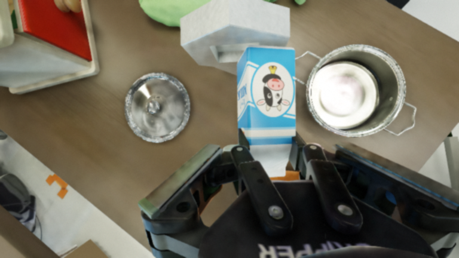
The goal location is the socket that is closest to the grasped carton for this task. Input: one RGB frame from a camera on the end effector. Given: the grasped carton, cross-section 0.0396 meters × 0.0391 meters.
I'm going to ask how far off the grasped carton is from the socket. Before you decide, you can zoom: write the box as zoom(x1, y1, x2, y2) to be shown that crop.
zoom(190, 20, 370, 200)
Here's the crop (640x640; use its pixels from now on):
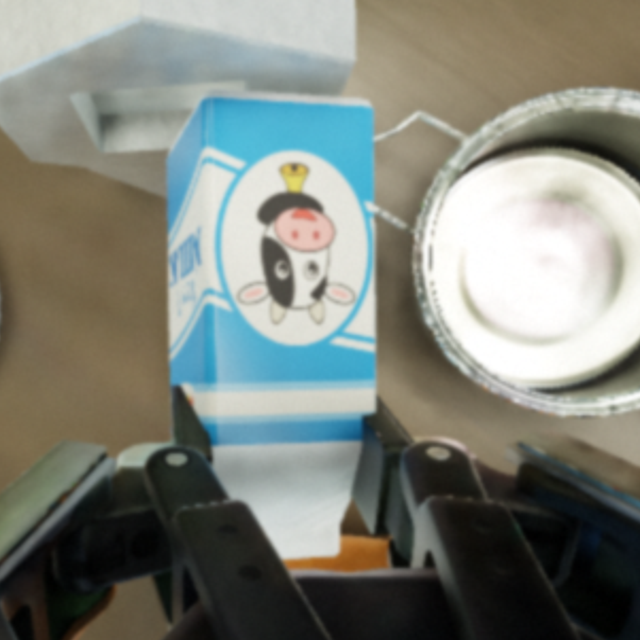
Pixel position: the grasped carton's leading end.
(261, 125)
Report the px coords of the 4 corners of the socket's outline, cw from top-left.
(65, 93), (249, 80), (244, 144), (99, 153)
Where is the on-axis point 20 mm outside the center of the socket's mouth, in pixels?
(165, 201)
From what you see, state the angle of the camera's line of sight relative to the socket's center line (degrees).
69°
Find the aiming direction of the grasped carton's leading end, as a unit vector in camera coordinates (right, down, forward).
[-0.01, -1.00, 0.00]
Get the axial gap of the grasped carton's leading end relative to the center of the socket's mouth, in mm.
3 mm
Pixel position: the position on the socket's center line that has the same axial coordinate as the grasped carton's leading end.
(164, 132)
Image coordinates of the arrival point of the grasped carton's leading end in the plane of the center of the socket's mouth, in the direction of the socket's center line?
(260, 113)
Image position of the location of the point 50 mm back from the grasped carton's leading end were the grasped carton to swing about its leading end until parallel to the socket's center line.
(263, 329)
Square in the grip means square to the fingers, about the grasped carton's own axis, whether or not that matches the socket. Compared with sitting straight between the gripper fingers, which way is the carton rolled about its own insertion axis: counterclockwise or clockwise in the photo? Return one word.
clockwise
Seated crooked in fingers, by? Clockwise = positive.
+11°
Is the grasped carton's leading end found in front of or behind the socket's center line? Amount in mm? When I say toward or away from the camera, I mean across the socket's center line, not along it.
In front, 1 mm
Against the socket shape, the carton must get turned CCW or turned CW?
CCW
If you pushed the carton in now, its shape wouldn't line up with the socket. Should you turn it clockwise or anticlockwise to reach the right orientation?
Turn it anticlockwise.
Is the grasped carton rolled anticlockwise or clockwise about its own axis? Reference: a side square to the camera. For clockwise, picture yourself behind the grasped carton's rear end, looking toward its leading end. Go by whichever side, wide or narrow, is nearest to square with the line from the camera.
Clockwise
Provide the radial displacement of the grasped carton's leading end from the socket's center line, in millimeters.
24 mm
